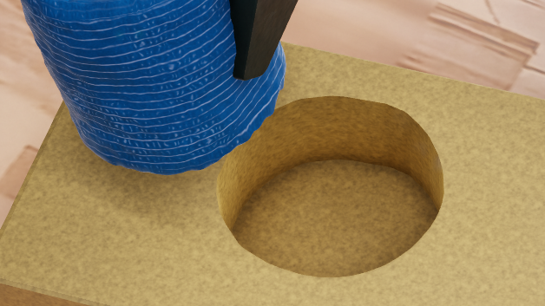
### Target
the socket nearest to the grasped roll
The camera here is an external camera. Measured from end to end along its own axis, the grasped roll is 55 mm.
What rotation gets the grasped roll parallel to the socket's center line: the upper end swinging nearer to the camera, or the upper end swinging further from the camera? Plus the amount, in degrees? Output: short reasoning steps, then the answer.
Lower end at (182, 98)
20 mm back along its center line: (159, 37)
If it were straight, that would be at (173, 42)
The difference has a component of 8.1 px further from the camera
At about 3.51 px/mm, that's 8.1 / 3.51 = 2.3 mm
Its upper end leans asin(2.3 / 20) = 7° that way, so its lower end points nearer to the camera
Answer: 7° nearer

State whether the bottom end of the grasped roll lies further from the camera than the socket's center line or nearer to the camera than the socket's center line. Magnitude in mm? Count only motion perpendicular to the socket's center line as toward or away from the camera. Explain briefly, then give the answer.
Lower end at (182, 98), socket at (330, 182)
Gap along the axis ≈ 16.8 mm
Pushed straight in, it lands at (190, 143)
Its miss has a component of 57.5 px further from the camera
Scale that way ≈ 3.5 px/mm
Offset = 57.5 / 3.5 = 16.4 mm
Answer: 16.4 mm further

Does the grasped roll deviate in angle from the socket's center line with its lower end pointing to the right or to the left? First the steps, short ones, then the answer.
Lower end at (182, 98)
20 mm back along its center line: (159, 37)
If it were straight, that would be at (173, 42)
The difference has a component of 13.2 px to the left
At about 4.57 px/mm, that's 13.2 / 4.57 = 2.9 mm
Its upper end leans asin(2.9 / 20) = 8° that way, so its lower end points to the right
Answer: right
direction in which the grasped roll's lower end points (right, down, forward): [0.21, 0.65, 0.73]
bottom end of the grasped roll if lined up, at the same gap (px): (326, 138)
